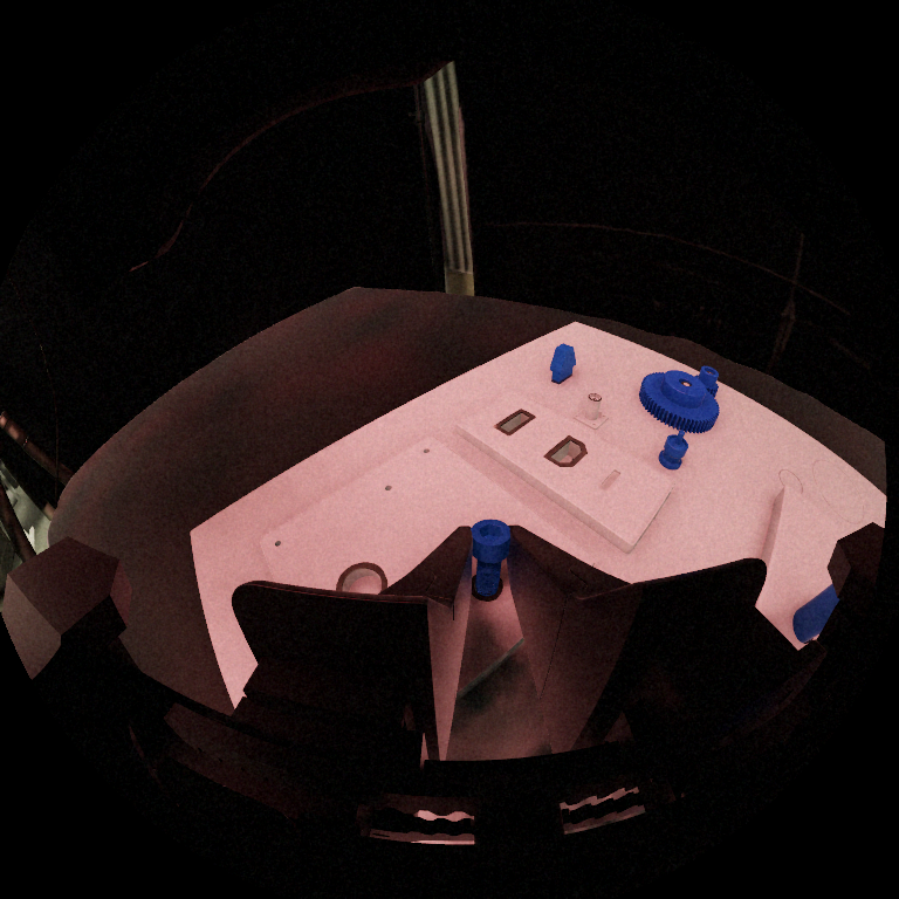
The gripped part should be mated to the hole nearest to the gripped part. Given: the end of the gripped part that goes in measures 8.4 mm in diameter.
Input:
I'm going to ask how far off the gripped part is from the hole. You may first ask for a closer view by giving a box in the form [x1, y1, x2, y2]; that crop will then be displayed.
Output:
[420, 520, 540, 640]
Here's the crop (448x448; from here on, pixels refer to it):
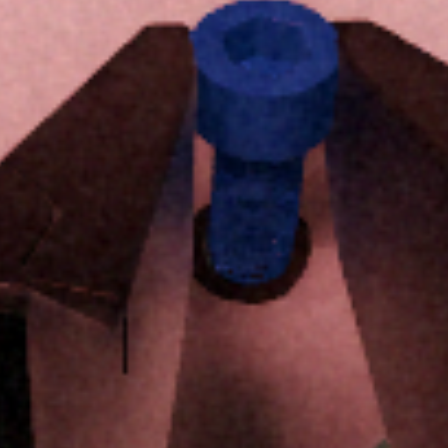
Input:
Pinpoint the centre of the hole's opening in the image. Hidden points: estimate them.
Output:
(247, 246)
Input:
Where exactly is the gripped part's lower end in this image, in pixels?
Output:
(249, 252)
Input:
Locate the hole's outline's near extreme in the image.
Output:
(248, 285)
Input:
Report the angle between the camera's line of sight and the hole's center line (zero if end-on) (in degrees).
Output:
23°
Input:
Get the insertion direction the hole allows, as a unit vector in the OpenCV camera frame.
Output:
[0.10, 0.73, 0.67]
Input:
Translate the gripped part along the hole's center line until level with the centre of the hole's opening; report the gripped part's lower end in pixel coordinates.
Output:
(250, 260)
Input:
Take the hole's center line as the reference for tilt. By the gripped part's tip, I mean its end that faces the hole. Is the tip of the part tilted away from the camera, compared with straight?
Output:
No
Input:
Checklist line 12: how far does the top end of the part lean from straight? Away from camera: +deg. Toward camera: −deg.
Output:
15°
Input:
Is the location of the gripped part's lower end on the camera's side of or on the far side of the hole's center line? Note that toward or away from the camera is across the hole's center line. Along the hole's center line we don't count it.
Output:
camera's side
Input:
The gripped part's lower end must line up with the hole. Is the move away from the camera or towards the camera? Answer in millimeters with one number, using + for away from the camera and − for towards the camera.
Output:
1.6
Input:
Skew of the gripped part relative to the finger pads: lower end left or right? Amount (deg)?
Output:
0°
